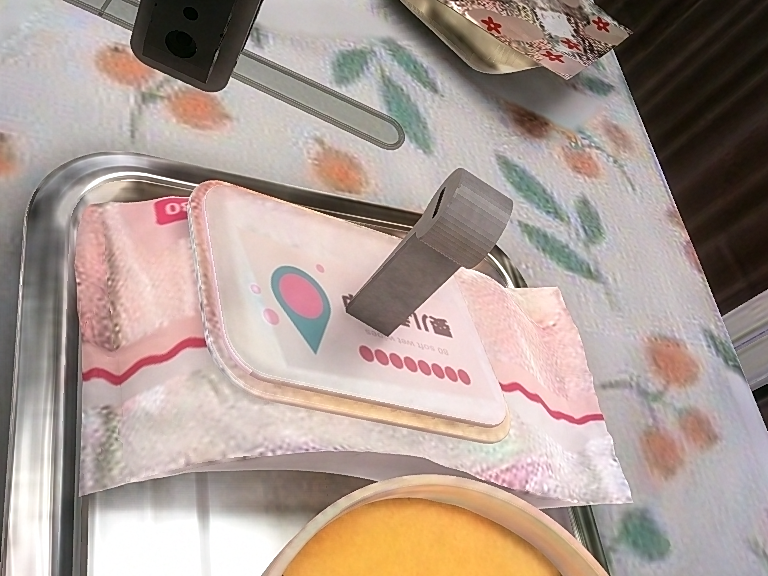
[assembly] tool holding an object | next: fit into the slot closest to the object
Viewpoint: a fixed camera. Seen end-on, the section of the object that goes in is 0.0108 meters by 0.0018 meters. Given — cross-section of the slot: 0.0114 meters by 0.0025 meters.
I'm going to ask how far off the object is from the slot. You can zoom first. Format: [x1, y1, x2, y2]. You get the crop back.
[240, 30, 540, 330]
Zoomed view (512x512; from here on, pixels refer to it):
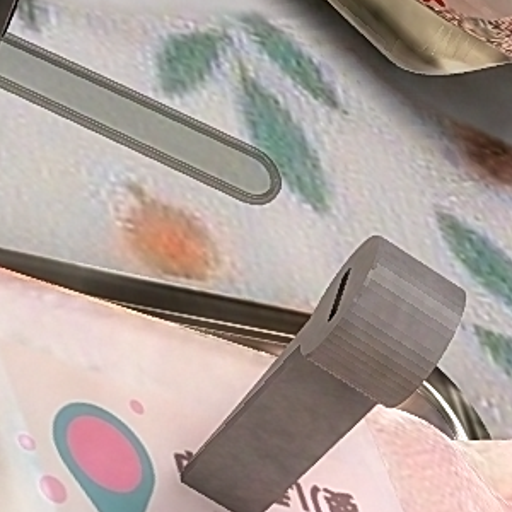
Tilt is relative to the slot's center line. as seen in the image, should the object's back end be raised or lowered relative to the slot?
it should be raised.
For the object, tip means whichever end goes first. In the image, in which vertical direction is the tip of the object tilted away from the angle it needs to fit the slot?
Up
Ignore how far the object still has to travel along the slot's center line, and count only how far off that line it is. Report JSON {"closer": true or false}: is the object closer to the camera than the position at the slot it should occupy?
{"closer": true}
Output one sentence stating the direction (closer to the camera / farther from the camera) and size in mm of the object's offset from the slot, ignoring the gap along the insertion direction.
The object is 2.7 mm closer to the camera.
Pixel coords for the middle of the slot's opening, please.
(339, 294)
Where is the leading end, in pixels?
(280, 188)
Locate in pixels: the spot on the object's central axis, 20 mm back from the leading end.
(148, 129)
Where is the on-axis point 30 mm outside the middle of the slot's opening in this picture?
(162, 182)
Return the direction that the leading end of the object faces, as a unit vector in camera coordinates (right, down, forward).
[0.90, 0.37, 0.21]
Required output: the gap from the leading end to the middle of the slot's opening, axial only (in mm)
15.8
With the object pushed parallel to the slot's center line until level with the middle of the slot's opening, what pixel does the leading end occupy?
(373, 248)
